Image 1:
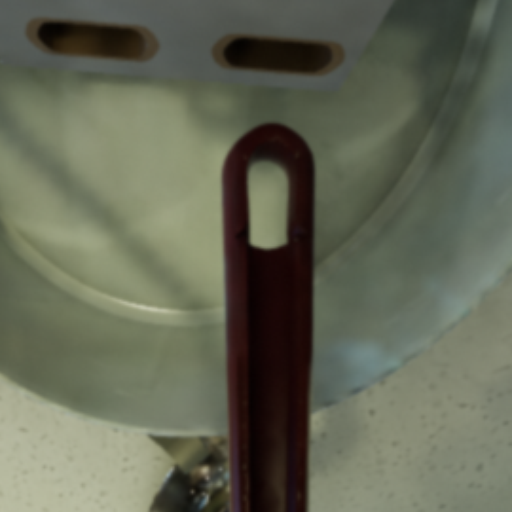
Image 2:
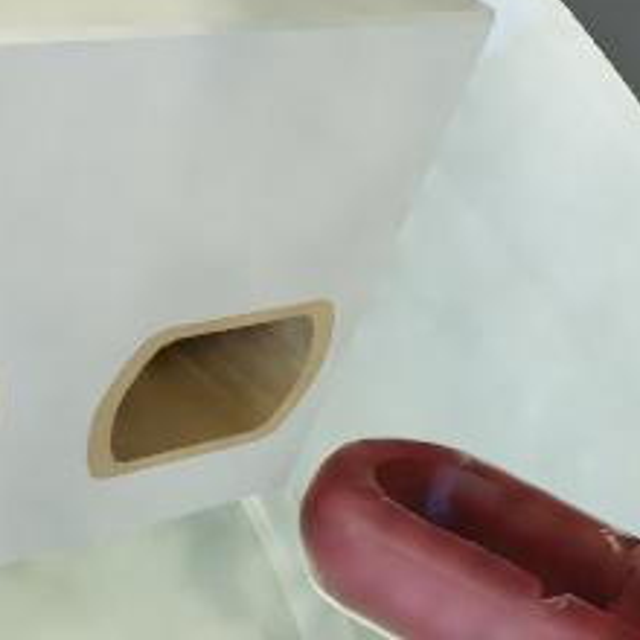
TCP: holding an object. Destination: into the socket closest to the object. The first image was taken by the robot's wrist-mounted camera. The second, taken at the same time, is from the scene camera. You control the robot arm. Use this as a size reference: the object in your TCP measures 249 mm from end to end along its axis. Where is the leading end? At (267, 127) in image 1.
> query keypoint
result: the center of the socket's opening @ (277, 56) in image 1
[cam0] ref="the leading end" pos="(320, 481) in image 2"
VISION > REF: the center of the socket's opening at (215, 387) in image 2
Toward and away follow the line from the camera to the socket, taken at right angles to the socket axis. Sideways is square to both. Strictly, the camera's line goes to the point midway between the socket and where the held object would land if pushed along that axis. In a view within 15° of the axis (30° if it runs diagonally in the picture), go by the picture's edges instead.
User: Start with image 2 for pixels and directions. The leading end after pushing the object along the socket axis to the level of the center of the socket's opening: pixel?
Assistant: (211, 388)
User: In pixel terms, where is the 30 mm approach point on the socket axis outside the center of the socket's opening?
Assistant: (491, 623)
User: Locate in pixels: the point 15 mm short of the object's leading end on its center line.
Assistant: (484, 570)
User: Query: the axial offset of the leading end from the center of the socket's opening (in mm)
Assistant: 12.4 mm
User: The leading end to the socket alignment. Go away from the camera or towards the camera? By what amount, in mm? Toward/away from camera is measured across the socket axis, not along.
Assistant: Away, 0.3 mm
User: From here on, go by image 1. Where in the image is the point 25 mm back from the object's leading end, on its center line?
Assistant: (268, 252)
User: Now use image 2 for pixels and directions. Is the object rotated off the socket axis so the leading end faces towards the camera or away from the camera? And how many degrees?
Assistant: 0 degrees
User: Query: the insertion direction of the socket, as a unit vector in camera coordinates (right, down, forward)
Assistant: [-0.68, -0.49, 0.54]
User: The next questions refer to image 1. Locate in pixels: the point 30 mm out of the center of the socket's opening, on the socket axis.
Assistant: (259, 220)
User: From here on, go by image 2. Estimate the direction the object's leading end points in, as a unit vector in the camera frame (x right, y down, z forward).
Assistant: [-0.79, -0.33, 0.51]
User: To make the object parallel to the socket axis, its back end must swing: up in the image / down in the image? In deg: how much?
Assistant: Down, 11 degrees
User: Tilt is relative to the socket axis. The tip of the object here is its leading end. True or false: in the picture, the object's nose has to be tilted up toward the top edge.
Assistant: True
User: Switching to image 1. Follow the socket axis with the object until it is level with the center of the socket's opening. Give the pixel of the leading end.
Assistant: (275, 56)
